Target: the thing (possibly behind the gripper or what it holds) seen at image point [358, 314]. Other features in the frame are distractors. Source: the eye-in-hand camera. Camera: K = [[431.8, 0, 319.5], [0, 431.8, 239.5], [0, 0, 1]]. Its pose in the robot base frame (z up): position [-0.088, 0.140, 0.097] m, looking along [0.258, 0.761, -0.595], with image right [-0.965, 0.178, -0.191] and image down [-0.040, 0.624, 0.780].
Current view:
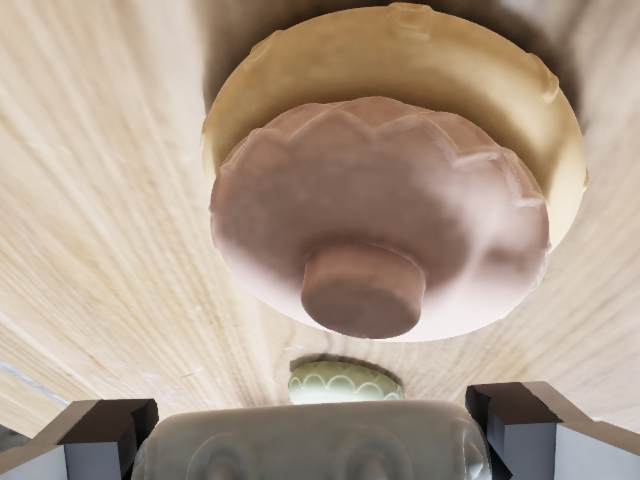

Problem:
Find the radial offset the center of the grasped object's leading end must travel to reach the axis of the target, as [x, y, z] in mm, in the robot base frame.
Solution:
[-6.4, -1.8, 0.0]
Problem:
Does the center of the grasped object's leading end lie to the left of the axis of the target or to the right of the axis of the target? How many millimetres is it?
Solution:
Left, 6 mm
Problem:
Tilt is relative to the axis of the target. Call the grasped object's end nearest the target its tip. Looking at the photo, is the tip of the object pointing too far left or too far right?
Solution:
It's pointing too far left.
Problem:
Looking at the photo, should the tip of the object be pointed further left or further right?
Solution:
It should be pointed further right.
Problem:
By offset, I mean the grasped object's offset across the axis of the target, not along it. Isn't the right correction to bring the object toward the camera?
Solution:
Yes
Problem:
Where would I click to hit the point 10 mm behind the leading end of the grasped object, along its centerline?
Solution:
[314, 465]
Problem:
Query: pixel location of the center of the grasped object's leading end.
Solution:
[311, 407]
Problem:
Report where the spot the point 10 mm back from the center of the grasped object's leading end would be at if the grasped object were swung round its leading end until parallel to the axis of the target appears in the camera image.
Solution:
[300, 464]
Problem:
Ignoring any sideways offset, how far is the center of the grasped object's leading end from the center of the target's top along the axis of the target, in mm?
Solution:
20 mm
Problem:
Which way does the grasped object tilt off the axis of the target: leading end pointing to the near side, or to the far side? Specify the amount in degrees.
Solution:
Near side, 15°
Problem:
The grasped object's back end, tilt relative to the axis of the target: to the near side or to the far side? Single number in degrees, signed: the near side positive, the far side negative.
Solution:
-15
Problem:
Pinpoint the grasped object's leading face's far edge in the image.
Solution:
[308, 410]
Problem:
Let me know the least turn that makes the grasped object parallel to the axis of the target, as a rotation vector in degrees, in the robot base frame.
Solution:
[17, 11, 0]
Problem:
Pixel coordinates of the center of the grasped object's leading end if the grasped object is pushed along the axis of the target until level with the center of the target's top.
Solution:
[330, 315]
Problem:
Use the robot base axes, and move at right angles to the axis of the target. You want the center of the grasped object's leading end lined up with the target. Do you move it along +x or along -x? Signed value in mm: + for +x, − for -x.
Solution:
-6
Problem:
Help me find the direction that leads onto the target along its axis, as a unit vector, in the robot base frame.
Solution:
[0.00, 0.00, -1.00]
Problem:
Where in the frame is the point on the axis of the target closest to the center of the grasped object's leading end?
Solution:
[343, 409]
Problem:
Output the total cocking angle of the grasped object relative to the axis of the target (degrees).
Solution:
20°
